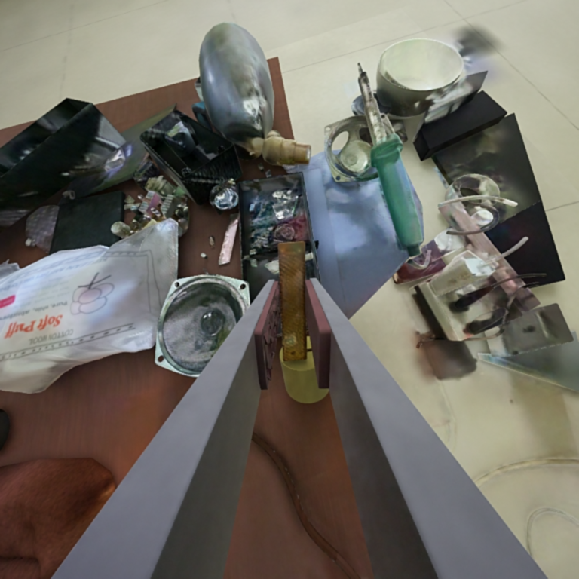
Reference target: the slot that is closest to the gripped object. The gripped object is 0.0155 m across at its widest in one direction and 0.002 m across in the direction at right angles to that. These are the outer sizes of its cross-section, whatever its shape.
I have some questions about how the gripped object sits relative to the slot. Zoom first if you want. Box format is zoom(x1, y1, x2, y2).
zoom(200, 240, 350, 390)
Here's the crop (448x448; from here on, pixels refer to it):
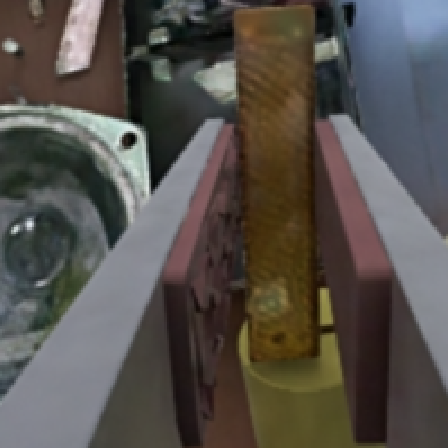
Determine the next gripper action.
Tilt the gripped object's rear end 6 degrees left and 3 degrees to the near side, pivoting on its leading end. Shift the gripped object 6.5 mm right and 9.0 mm to the far side. Then slide it straight in.
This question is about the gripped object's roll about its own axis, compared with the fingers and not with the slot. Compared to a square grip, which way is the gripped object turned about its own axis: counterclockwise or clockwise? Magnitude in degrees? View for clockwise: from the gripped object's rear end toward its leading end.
0 degrees
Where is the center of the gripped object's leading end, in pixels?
(284, 359)
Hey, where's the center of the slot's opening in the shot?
(309, 331)
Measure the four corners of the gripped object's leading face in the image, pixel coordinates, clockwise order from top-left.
(249, 357), (319, 356), (319, 362), (248, 363)
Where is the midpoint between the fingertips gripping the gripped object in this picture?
(278, 169)
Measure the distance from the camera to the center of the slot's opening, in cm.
12.6 cm
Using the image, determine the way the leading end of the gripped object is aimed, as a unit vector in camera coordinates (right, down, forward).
[0.04, 0.96, 0.29]
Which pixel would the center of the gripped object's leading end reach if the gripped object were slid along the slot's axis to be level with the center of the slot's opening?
(284, 364)
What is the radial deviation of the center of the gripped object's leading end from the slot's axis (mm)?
11.1 mm
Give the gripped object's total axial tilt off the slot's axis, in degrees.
6 degrees
